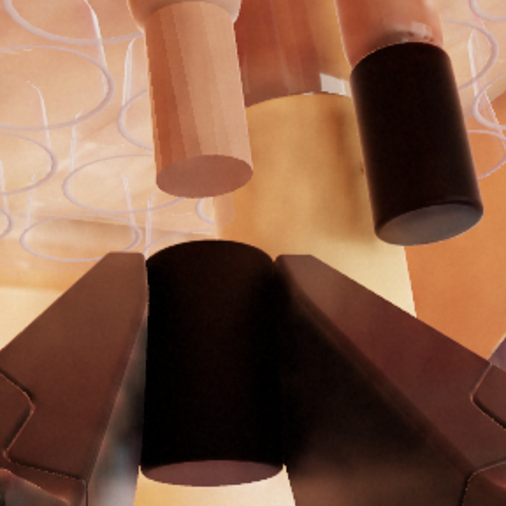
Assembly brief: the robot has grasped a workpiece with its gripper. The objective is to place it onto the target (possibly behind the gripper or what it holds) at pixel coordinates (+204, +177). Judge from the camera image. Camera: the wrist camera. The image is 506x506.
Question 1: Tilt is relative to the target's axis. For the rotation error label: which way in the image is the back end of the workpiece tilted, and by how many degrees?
Left, 4°

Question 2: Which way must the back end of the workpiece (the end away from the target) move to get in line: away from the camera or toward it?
Away from the camera

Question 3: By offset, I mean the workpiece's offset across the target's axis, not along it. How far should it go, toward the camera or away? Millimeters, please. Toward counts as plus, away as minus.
+3.0 mm

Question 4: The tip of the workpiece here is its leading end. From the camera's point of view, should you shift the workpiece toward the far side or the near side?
The near side

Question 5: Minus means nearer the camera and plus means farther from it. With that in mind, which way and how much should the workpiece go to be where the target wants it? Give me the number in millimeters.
-3.0 mm
